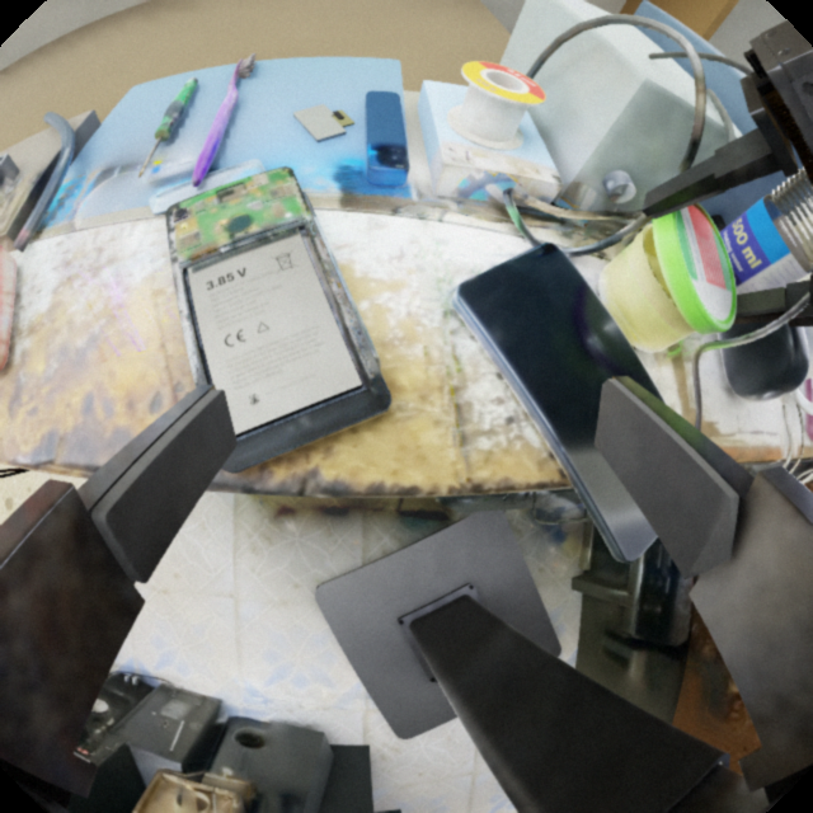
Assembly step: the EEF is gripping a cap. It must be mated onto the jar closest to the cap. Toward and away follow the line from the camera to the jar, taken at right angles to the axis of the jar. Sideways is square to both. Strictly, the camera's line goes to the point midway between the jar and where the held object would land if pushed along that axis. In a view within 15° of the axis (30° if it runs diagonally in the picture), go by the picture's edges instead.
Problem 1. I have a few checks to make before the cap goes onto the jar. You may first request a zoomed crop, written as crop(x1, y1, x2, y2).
crop(580, 180, 790, 390)
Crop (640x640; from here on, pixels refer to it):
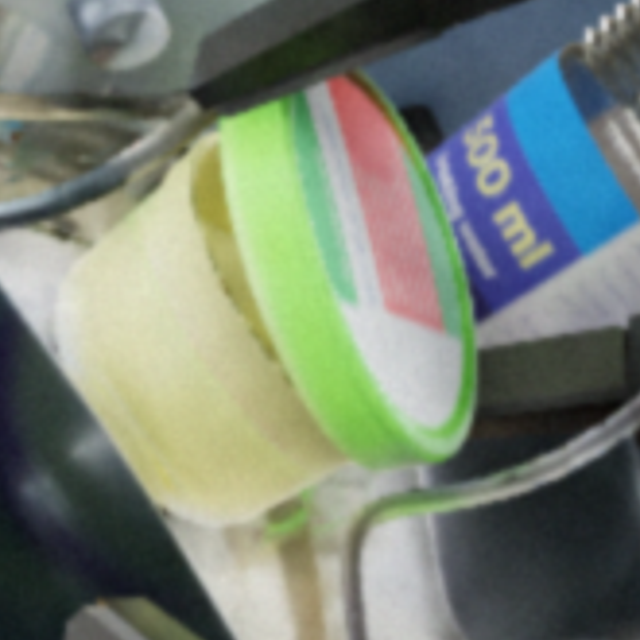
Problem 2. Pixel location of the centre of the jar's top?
[318, 278]
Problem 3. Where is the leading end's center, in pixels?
[337, 260]
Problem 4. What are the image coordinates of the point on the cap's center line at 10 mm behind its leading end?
[385, 246]
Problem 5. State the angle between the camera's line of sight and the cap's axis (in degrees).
66°
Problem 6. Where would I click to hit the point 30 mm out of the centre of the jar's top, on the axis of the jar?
[432, 194]
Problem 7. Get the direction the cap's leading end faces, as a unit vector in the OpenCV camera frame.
[-0.32, 0.01, 0.95]
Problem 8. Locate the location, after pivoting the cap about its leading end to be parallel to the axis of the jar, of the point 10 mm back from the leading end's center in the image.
[377, 231]
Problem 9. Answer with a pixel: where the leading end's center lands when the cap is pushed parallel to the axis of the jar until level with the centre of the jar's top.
[293, 293]
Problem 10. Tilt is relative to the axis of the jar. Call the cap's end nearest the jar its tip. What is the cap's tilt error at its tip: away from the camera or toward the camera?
The tip is off by 2° toward the camera.
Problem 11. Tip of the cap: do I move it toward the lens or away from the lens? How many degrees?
Away from the lens, 2°
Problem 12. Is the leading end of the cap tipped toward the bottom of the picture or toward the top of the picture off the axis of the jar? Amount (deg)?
up, 16°
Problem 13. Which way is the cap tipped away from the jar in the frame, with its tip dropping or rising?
rising
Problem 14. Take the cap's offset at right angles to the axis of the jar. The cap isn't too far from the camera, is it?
No, it isn't.
